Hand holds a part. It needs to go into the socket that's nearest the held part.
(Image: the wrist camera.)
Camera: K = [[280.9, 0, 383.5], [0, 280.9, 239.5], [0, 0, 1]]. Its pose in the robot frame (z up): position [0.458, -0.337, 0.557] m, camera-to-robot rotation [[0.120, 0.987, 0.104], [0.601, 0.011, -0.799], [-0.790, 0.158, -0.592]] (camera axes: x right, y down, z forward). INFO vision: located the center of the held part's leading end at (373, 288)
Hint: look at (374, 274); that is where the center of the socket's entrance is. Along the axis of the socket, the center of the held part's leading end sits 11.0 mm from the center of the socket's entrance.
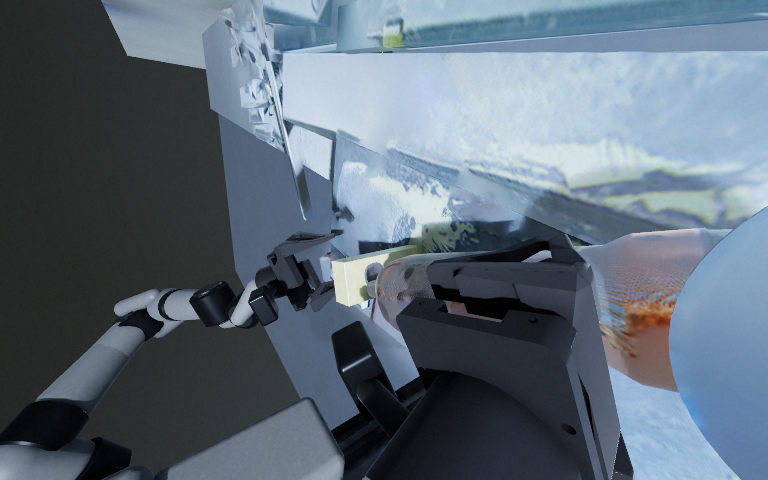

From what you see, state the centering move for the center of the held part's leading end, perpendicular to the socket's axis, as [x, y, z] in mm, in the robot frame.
[-10.5, 0.0, -11.4]

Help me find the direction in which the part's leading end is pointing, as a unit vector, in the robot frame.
[0.08, -0.99, 0.12]

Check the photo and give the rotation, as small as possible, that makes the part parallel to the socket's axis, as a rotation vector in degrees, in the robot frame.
[7, 0, -5]

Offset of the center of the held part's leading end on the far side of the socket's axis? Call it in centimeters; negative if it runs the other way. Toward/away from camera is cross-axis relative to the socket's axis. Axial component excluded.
-0.60

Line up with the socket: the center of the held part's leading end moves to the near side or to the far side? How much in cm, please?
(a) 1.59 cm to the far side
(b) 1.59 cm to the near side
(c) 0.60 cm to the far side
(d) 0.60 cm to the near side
c

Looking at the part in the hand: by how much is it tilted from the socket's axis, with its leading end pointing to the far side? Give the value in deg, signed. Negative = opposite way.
-4

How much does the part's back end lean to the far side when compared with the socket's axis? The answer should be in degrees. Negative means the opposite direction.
4

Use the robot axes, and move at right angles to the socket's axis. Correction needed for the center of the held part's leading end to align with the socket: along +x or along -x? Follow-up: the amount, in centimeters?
-x, 1.05 cm

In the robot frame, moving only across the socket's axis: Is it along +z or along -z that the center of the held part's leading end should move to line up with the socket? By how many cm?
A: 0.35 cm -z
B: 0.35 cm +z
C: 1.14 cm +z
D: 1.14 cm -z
D
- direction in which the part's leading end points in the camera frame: [-0.68, 0.09, 0.73]
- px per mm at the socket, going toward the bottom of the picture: 0.9
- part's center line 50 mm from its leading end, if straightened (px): (405, 296)
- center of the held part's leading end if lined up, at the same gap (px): (380, 275)
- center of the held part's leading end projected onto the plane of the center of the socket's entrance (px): (367, 286)
